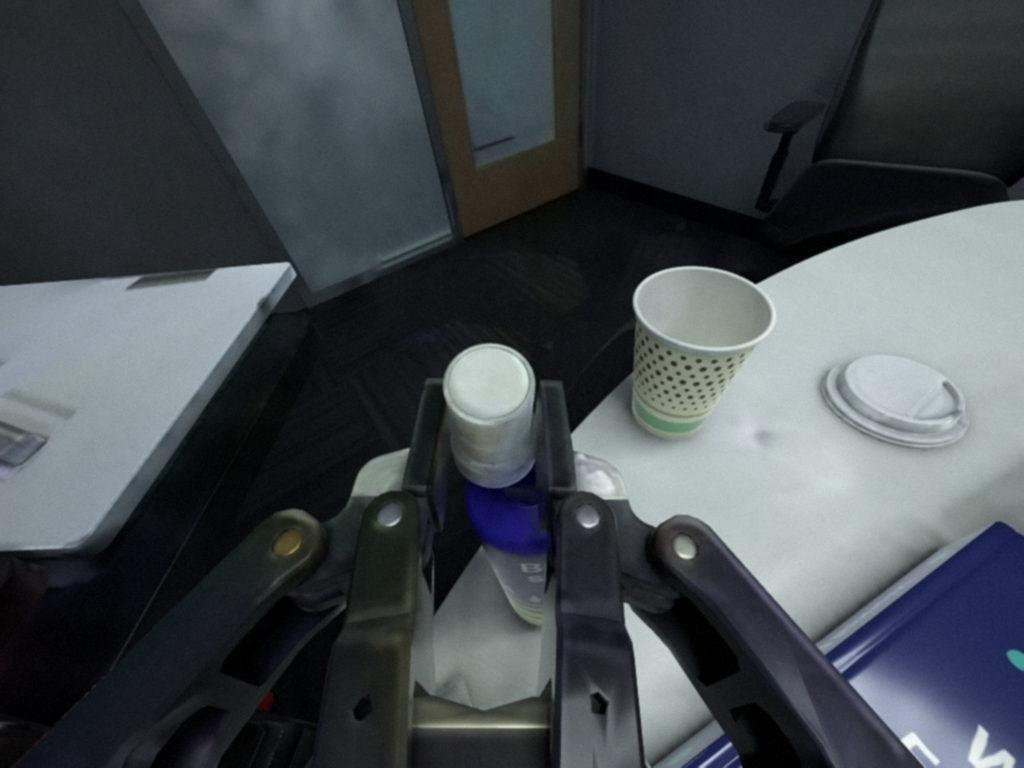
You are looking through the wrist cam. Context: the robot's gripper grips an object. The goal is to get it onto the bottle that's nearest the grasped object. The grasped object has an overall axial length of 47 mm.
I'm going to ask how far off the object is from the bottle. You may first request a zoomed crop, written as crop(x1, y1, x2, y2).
crop(310, 260, 610, 560)
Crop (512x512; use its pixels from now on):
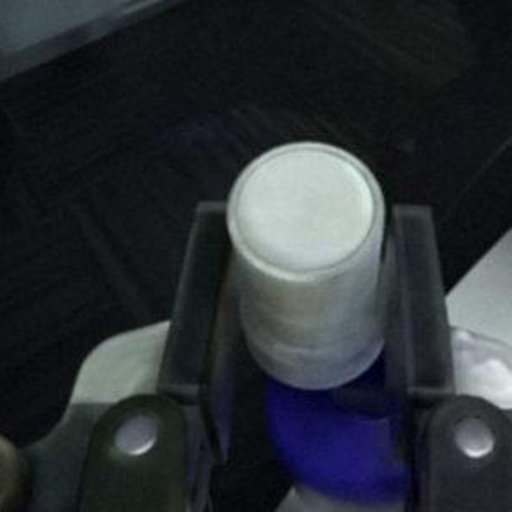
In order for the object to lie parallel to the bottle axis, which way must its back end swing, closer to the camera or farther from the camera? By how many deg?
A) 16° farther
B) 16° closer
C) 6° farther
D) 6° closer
A
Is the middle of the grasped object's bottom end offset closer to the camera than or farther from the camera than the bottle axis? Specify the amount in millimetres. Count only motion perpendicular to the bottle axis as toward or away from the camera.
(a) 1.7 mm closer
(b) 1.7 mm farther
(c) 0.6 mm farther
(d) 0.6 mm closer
b
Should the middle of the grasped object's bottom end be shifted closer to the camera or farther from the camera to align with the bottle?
Closer
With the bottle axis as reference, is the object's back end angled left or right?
Right
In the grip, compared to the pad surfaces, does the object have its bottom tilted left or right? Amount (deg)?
Right, 1°
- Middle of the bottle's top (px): [361, 341]
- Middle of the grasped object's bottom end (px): [315, 316]
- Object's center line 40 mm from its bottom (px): [308, 228]
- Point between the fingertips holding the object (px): [315, 238]
